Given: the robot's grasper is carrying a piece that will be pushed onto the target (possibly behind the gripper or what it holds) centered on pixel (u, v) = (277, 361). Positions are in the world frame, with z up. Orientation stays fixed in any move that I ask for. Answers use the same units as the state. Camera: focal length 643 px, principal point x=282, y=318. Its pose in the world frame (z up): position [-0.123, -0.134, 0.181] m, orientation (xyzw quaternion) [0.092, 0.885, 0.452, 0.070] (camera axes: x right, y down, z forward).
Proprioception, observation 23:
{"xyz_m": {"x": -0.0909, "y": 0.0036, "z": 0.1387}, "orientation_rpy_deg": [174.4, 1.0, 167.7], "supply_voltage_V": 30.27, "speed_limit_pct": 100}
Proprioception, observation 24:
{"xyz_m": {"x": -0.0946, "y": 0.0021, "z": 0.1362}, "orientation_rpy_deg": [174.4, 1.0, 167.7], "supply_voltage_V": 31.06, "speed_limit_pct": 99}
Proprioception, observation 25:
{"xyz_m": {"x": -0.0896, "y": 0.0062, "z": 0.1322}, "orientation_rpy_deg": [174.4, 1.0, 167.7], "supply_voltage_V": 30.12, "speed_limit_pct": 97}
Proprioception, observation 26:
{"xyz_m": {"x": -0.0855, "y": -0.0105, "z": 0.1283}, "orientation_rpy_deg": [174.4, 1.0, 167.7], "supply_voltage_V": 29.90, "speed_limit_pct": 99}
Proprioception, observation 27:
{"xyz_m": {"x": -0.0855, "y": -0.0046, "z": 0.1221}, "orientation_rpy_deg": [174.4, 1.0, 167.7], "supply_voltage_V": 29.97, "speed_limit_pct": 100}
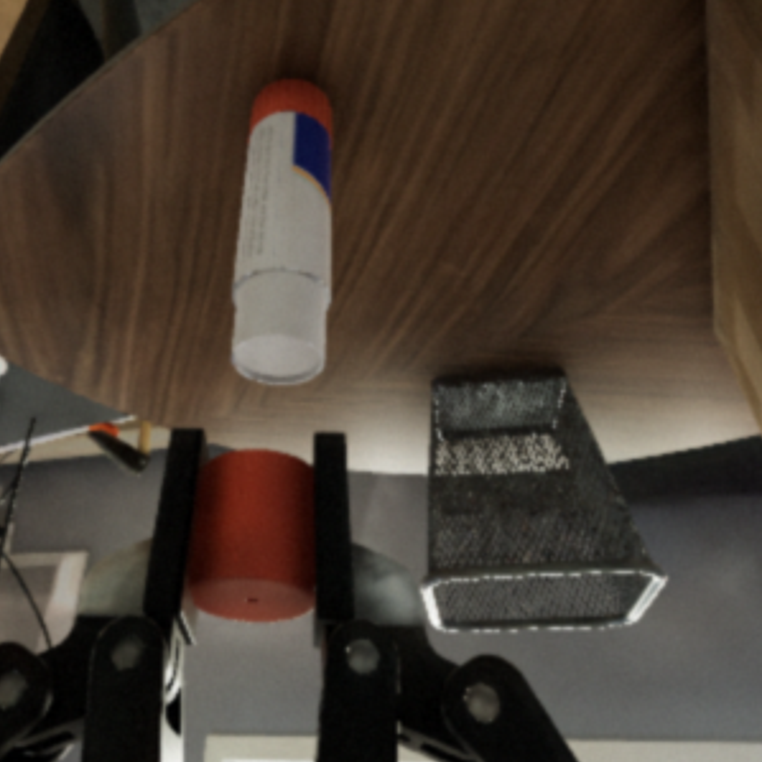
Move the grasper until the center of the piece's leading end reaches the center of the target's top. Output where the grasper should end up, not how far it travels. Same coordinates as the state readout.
{"x": -0.0883, "y": -0.0057, "z": 0.0922}
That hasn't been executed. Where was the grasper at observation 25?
{"x": -0.0896, "y": 0.0062, "z": 0.1322}
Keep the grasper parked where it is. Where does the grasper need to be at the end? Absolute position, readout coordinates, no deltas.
{"x": -0.0855, "y": -0.0046, "z": 0.1221}
